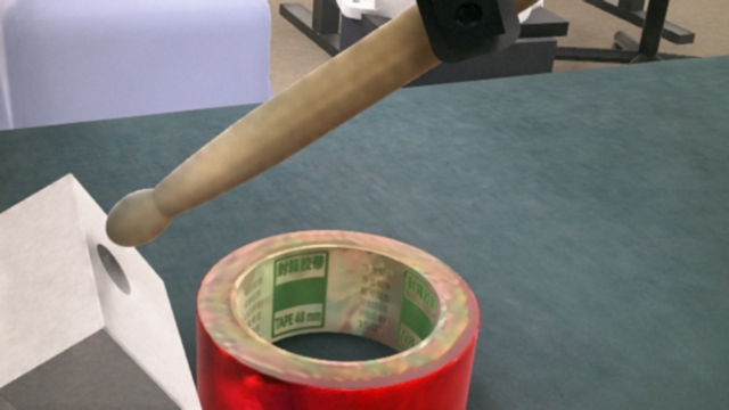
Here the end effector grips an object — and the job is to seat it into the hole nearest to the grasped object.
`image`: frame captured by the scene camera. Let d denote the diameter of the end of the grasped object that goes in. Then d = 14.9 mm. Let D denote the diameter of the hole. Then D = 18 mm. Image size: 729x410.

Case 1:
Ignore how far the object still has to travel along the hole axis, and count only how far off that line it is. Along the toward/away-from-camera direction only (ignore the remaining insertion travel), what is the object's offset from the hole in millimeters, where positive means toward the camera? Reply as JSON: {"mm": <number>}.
{"mm": 4.5}
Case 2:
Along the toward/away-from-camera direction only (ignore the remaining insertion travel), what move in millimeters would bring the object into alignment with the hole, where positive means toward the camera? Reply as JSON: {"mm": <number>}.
{"mm": -4.5}
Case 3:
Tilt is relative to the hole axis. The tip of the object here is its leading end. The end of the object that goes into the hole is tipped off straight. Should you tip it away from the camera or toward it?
toward
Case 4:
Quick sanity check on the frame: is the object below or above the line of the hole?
Above
